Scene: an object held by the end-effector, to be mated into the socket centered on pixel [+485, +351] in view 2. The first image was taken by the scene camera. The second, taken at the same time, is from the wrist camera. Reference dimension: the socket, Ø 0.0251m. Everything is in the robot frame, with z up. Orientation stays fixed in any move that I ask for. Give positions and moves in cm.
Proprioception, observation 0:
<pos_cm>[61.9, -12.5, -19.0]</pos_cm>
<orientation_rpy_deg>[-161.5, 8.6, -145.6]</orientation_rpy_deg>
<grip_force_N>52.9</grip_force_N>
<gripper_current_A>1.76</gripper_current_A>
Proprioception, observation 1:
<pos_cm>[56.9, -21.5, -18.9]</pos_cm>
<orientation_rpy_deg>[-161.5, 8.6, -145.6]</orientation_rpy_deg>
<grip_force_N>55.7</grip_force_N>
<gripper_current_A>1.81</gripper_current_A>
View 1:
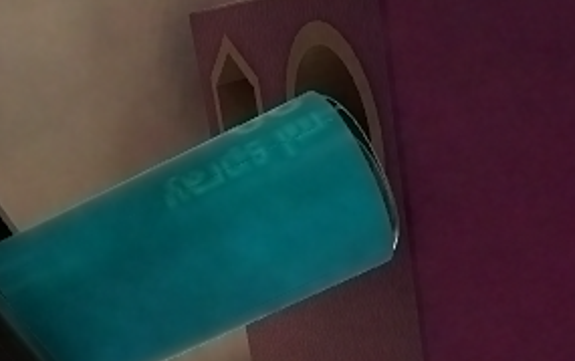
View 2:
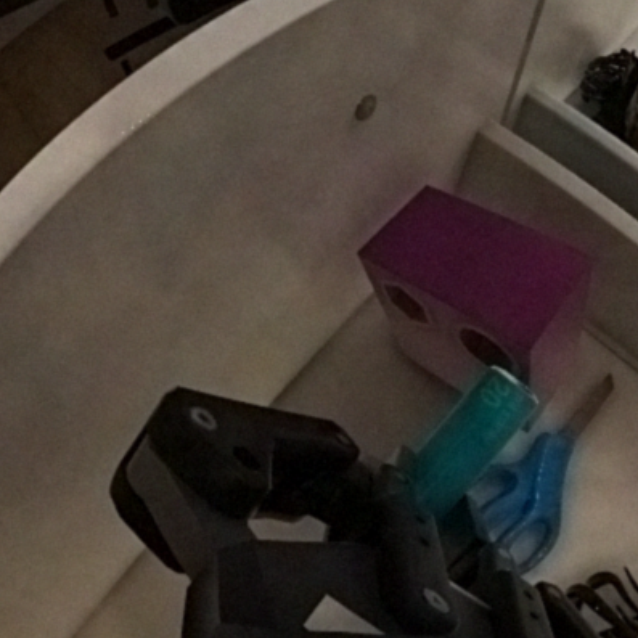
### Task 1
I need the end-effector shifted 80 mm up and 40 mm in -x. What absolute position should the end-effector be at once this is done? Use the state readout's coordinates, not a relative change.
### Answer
[52.9, -21.5, -10.9]

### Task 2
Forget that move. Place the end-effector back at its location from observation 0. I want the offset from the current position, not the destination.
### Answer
[5.0, 9.0, -0.1]
